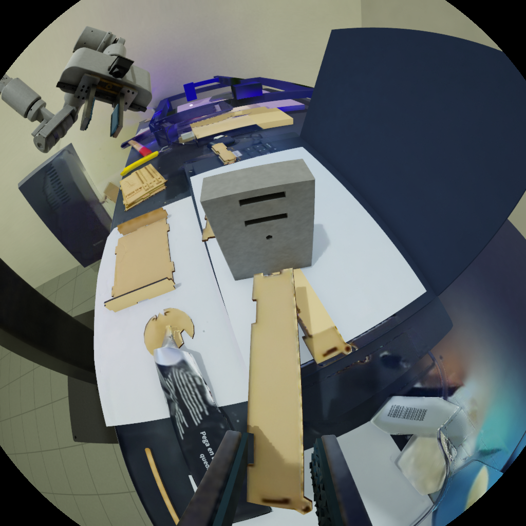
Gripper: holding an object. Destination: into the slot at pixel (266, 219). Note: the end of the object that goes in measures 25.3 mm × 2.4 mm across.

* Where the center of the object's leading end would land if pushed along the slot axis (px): x=267, y=240
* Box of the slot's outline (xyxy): [243, 212, 287, 226]
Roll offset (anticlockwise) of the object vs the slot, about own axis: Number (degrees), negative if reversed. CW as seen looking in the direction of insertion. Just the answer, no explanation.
9
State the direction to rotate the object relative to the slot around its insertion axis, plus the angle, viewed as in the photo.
clockwise, 9°
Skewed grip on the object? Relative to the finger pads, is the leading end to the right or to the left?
Left
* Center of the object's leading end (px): x=273, y=272
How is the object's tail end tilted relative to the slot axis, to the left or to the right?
Left
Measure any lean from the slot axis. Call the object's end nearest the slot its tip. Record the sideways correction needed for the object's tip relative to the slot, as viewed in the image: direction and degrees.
Left, 8°
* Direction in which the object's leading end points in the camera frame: [0.02, -0.75, 0.66]
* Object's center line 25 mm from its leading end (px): x=273, y=306
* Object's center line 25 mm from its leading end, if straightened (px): x=280, y=308
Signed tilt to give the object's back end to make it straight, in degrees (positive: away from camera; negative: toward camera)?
+6°
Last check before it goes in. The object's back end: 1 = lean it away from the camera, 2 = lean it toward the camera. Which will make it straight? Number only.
1
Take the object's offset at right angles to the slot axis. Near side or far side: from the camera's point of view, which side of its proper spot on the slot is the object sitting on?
Far side
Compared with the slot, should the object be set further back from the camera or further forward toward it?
Further forward
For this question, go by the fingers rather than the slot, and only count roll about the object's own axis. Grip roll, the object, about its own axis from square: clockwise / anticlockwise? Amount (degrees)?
14° anticlockwise
